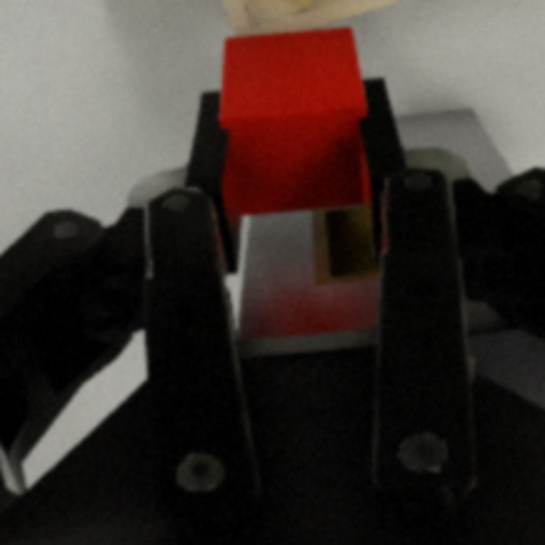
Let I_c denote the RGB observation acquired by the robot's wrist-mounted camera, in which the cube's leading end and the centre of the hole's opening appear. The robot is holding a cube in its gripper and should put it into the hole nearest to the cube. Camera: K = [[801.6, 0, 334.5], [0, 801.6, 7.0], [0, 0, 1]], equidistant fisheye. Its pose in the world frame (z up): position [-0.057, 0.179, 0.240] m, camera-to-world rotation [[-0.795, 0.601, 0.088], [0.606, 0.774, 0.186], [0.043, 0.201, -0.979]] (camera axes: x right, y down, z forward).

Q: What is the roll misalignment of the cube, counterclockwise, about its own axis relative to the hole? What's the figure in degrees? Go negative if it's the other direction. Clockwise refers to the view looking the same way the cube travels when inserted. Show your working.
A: Across its leading end, its midline runs from [238, 172] to [363, 161]
Matched to the hole, that would run from [238, 171] to [363, 161]
So it's rolled about 1° counterclockwise
So: +1

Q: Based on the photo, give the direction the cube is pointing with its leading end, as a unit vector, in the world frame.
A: [0.52, 0.79, -0.32]

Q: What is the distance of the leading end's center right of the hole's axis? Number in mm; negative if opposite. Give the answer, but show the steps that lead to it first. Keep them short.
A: Leading end at [300, 167], hole at [392, 234]
Gap along the axis ≈ 13.9 mm
Pushed straight in, it lands at [307, 219]
Its miss has a component of 83.7 px left
Scale that way ≈ 4.31 px/mm
Offset = 83.7 / 4.31 = 19.4 mm
So: -19.4

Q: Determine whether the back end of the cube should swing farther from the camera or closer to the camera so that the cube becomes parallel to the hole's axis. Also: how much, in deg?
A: farther, 19°

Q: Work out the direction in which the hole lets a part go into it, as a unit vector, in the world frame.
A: [0.53, 0.85, 0.00]

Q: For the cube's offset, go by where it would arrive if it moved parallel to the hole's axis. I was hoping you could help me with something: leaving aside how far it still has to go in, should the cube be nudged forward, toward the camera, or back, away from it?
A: forward

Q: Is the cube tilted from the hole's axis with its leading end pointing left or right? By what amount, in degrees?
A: left, 1°

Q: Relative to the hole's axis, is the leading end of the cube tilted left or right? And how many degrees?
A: left, 1°

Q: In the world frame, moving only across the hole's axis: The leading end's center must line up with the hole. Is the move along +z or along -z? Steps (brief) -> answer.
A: Move right ≈ 19.4 mm, along [-0.85, 0.53, 0.01]
Move farther from the camera ≈ -11.7 mm, along [-0.01, 0.01, -1.00]
z: 19.4 × 0.01 + -11.7 × -1.0 = 11.9 mm
So: +z

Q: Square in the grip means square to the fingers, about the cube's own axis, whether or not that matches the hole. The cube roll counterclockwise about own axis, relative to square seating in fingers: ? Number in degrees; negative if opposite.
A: 0

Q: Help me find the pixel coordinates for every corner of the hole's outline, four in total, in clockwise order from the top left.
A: [323, 211], [447, 197], [473, 260], [327, 277]

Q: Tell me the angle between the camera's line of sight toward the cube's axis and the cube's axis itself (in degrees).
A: 48°

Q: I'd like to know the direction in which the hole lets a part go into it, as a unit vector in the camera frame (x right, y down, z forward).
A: [0.09, 0.97, 0.20]

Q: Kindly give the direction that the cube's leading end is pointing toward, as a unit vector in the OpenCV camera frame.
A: [0.05, 0.86, 0.51]
